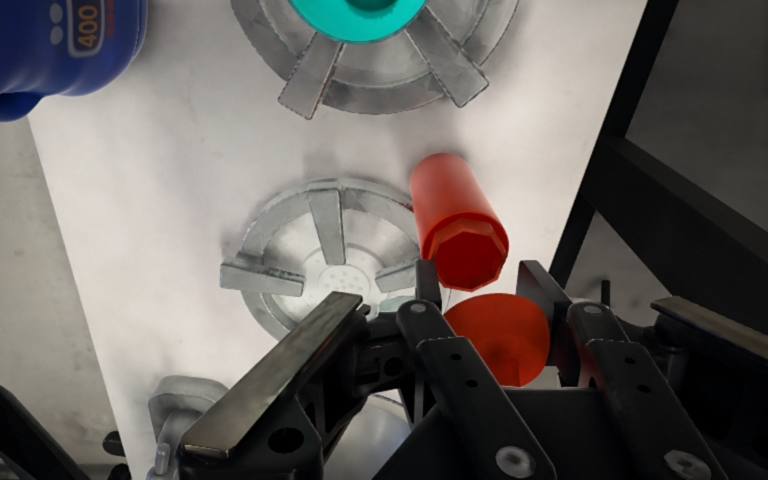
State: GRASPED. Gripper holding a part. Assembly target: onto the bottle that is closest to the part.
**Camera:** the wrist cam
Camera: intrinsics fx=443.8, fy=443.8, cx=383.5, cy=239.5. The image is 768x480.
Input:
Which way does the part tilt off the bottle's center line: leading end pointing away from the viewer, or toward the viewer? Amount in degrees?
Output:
7.5° toward
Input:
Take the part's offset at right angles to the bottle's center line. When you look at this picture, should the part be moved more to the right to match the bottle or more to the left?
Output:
left
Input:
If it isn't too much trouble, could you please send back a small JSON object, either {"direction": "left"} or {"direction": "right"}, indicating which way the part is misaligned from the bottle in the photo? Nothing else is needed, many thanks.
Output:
{"direction": "right"}
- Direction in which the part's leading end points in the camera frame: [0.01, -0.61, 0.79]
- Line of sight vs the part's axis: 50.4°
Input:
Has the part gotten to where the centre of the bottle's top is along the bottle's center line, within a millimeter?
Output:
No
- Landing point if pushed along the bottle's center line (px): (474, 271)
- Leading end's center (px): (489, 332)
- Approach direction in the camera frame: [0.04, -0.50, 0.86]
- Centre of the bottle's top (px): (467, 261)
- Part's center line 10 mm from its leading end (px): (495, 358)
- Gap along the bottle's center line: 35 mm
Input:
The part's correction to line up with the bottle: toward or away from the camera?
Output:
Toward
